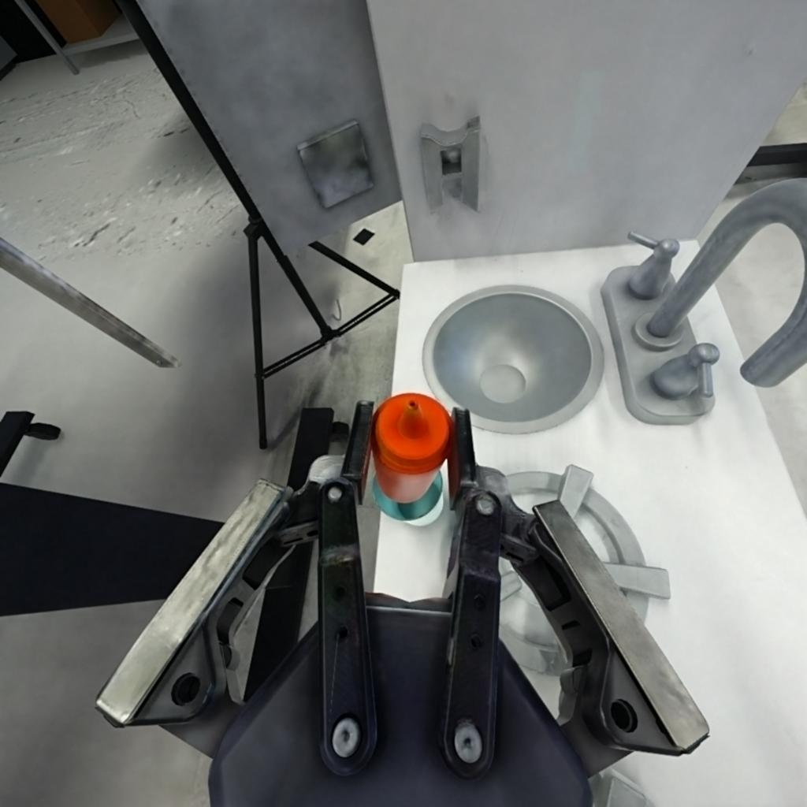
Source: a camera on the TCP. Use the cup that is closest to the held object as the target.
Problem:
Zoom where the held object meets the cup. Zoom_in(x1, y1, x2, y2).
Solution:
zoom_in(220, 390, 460, 630)
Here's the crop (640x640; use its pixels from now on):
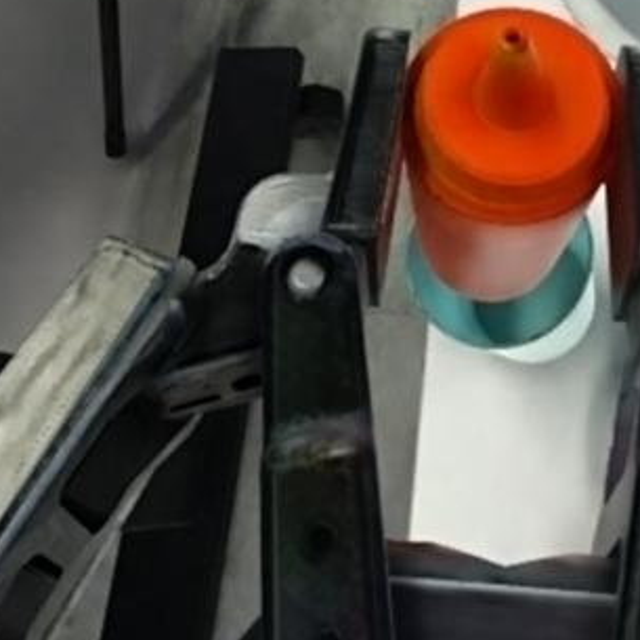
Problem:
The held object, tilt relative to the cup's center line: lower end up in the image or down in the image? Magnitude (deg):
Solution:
up, 2 deg
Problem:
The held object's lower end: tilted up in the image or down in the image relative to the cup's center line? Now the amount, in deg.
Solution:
up, 2 deg
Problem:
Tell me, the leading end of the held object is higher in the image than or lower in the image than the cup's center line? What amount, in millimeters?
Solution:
higher, 2 mm
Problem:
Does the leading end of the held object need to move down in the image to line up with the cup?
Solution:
yes
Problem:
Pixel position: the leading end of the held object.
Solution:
[490, 227]
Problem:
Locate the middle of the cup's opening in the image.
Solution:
[497, 248]
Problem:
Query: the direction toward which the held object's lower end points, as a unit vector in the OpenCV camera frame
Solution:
[-0.04, 0.40, 0.92]
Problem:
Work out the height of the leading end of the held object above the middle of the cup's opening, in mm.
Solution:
12 mm
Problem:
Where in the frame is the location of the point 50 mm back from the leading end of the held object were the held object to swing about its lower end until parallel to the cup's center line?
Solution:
[446, 163]
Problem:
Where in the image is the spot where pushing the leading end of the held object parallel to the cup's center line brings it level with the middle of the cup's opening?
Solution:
[498, 238]
